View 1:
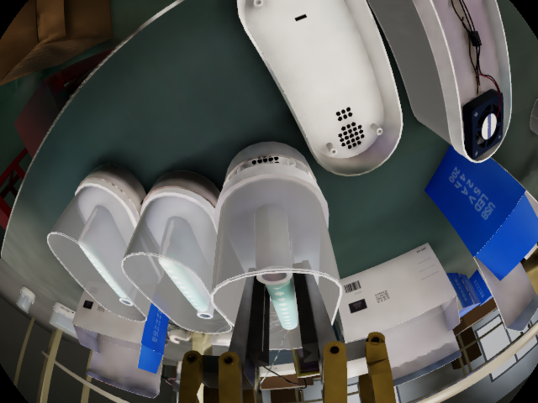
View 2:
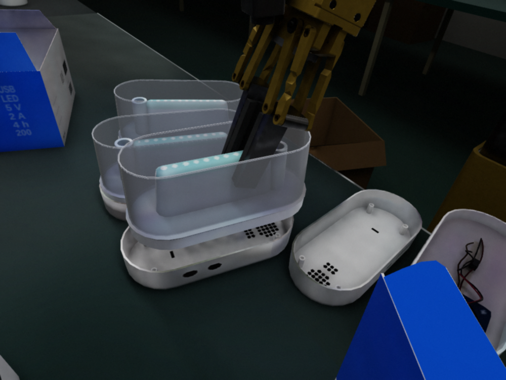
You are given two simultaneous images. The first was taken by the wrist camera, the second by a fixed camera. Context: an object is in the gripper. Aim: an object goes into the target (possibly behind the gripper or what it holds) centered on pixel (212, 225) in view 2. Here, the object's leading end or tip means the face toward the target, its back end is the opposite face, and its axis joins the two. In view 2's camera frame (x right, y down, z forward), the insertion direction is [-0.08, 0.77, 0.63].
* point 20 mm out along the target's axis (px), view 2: (212, 211)
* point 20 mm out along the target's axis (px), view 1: (280, 251)
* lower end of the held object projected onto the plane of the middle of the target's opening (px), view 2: (221, 223)
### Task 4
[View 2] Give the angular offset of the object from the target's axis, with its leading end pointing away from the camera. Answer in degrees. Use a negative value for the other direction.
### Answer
-0.5
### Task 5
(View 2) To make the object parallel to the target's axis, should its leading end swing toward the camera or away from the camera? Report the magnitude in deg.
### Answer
0.5 degrees away
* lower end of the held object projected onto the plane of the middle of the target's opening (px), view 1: (277, 229)
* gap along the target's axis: 23.6 mm
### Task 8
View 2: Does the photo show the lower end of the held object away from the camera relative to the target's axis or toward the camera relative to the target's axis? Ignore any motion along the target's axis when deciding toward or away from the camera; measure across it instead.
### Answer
away
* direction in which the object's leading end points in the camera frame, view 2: [-0.06, 0.78, 0.63]
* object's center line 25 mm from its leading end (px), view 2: (221, 187)
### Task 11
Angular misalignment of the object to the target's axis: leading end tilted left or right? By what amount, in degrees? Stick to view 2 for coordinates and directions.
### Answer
1.4 degrees right
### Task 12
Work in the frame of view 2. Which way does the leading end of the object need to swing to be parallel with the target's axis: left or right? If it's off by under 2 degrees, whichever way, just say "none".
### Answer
none
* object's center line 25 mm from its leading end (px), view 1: (281, 272)
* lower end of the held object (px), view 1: (279, 248)
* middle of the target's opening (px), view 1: (278, 235)
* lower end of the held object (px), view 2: (221, 207)
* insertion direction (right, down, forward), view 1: [-0.05, -0.63, 0.78]
